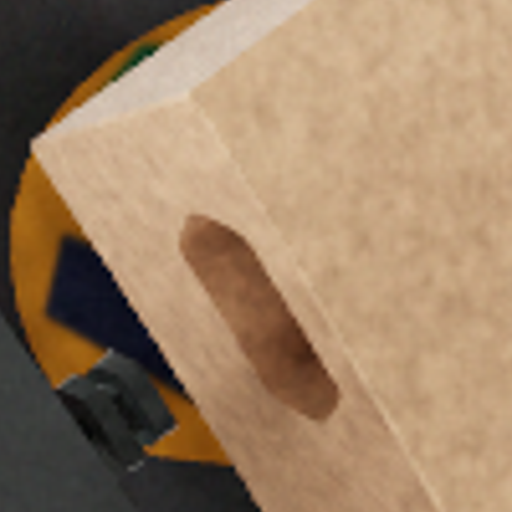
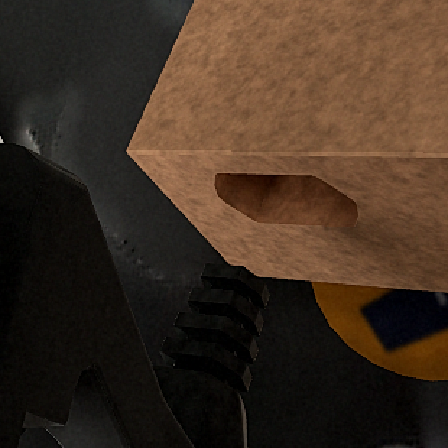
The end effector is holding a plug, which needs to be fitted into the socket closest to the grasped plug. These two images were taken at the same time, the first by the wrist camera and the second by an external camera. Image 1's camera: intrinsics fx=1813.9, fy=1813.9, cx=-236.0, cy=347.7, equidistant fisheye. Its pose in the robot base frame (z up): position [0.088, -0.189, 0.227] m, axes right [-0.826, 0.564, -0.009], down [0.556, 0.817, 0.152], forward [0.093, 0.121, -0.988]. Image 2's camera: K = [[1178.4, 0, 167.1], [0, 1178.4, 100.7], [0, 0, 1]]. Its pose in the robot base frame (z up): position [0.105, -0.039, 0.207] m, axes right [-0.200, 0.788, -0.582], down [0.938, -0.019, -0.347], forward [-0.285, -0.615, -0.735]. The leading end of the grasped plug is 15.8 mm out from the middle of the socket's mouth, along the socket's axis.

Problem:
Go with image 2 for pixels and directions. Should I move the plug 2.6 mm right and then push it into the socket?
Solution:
Yes. It's already straight, so go ahead.
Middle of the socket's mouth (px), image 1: [258, 319]
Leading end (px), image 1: [138, 393]
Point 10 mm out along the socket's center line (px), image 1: [187, 376]
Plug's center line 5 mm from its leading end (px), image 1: [101, 423]
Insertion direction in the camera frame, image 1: [0.79, -0.58, 0.19]
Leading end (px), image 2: [237, 279]
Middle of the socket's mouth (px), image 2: [284, 200]
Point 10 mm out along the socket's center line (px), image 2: [265, 253]
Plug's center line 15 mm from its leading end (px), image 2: [205, 366]
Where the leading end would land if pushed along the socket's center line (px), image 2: [269, 195]
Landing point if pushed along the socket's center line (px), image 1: [254, 300]
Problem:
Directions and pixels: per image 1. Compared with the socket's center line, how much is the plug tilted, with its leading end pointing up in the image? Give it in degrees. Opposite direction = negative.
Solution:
1
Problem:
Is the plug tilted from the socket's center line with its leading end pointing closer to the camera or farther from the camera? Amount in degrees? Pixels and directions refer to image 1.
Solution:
0°
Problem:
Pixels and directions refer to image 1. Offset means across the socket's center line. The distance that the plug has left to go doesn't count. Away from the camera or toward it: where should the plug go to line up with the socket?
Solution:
Away from it
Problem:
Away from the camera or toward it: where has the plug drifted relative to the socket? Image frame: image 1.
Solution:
Toward it
